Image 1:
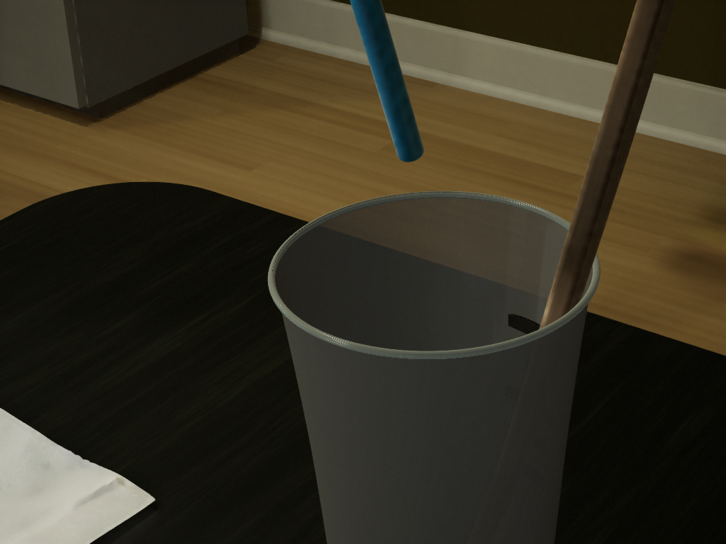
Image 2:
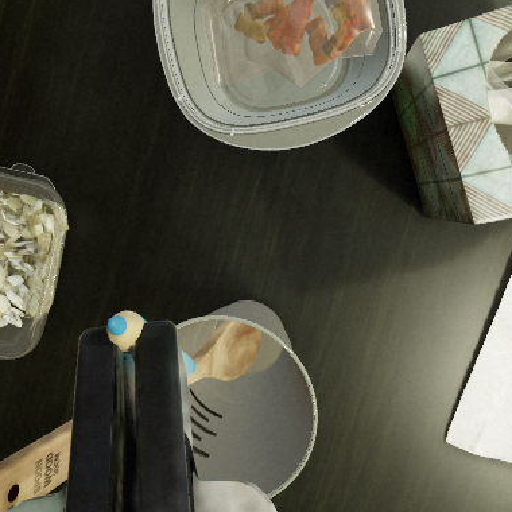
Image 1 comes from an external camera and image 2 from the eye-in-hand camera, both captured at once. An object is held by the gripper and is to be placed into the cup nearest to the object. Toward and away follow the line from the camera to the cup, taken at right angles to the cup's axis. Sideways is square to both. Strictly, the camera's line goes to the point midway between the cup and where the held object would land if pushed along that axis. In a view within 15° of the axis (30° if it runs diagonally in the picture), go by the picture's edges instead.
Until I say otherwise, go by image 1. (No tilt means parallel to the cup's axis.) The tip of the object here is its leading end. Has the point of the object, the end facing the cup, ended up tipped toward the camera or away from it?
Away from it

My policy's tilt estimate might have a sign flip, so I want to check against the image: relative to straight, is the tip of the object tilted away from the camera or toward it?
The tip is tilted away from the camera.

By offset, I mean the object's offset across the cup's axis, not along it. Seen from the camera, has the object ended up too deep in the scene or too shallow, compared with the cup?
Too shallow

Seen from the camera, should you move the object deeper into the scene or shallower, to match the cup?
Deeper

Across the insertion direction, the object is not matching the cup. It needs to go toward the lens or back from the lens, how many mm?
Back from the lens, 38 mm.

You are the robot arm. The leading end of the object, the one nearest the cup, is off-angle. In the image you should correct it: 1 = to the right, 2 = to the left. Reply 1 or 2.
2

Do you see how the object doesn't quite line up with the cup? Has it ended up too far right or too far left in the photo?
It's ended up too far left.
